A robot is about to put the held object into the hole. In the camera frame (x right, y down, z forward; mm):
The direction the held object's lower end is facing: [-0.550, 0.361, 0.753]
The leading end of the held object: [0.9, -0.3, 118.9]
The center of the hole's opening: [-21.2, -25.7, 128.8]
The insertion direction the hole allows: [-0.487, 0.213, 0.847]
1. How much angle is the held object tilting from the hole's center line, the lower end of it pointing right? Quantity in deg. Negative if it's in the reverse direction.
-4.7

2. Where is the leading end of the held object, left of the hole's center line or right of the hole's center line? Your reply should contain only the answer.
Right

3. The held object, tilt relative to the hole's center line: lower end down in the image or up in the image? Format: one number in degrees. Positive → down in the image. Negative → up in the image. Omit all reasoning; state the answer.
9.6

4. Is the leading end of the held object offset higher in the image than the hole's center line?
No
